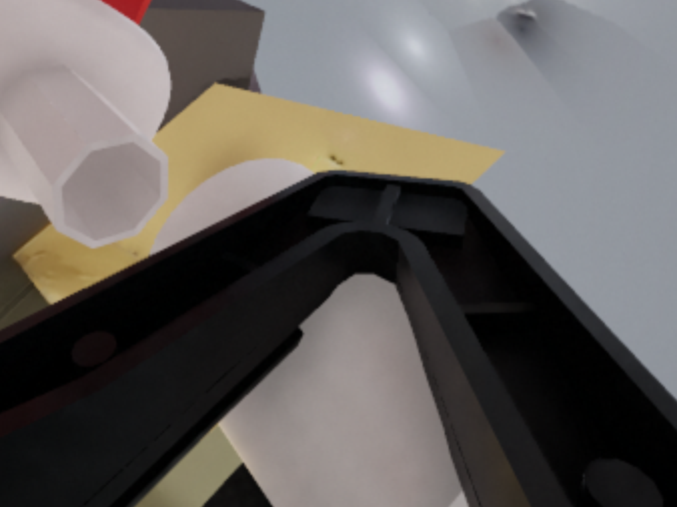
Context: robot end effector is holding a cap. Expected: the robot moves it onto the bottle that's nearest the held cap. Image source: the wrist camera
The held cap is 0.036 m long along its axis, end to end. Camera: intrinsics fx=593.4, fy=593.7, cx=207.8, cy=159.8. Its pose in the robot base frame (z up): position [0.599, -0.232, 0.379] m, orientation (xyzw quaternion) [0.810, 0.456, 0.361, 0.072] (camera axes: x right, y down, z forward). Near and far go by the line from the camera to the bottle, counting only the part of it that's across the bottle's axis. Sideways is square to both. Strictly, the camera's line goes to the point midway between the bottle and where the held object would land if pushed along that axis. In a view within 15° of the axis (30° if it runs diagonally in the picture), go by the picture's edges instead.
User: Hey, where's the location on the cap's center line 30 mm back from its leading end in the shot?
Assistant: (448, 461)

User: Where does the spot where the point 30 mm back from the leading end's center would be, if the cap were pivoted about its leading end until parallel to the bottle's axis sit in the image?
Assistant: (459, 475)

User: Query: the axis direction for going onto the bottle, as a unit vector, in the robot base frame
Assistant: [0.00, 0.00, -1.00]

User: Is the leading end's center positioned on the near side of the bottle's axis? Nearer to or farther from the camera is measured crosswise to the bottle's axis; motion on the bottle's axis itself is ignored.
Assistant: yes

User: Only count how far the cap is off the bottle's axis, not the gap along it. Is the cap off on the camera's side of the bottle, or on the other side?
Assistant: the camera's side

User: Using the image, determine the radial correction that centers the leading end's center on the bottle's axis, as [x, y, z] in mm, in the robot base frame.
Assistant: [4.9, -6.2, 0.0]

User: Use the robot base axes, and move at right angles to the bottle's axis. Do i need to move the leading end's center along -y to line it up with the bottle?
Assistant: yes

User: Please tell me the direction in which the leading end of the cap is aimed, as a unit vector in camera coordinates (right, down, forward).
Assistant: [-0.46, -0.37, 0.81]

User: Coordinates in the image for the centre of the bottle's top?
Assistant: (114, 192)

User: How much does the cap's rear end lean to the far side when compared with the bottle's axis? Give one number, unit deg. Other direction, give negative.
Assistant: -7.4

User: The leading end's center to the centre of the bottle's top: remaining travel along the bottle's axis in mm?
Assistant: 30.8 mm

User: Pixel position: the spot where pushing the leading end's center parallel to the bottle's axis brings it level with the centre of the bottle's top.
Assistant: (134, 148)

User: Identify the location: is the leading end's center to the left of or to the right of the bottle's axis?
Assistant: right

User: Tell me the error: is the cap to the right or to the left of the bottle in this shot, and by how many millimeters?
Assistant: To the right, 6.9 millimeters

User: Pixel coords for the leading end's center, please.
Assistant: (246, 261)

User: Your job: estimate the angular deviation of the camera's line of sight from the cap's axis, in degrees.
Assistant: 45.1°
